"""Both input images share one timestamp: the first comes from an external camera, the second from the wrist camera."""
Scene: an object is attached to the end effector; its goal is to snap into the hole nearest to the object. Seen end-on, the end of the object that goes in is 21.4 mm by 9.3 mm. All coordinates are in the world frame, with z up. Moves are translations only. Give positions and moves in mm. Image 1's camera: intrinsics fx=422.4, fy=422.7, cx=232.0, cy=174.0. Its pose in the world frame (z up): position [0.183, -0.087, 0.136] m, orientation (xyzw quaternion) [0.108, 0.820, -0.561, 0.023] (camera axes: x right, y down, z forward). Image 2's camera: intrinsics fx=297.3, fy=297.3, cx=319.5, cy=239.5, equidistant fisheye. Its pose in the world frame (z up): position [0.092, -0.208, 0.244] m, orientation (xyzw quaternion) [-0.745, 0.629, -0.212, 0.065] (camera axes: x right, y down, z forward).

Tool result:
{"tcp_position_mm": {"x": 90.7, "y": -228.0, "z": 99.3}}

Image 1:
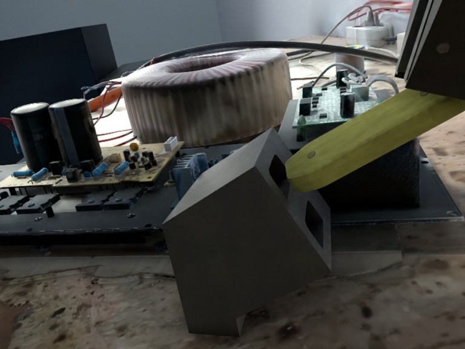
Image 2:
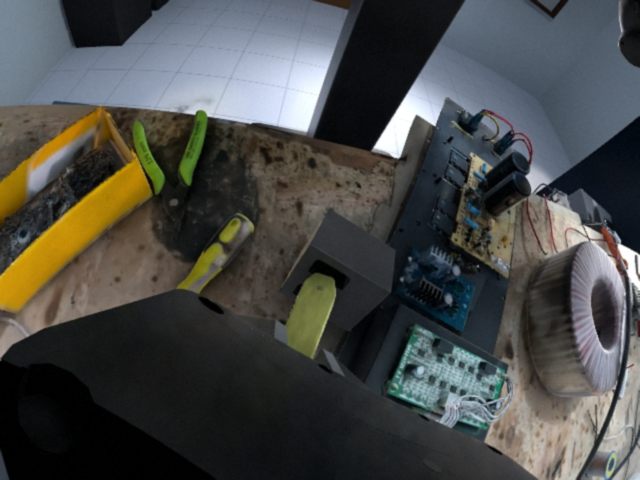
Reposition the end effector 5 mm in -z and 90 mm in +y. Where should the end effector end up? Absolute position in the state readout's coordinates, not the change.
{"x": 90.7, "y": -138.0, "z": 94.3}

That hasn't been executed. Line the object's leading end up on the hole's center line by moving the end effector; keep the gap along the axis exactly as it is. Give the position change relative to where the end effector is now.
{"x": 0.4, "y": -2.4, "z": 2.3}
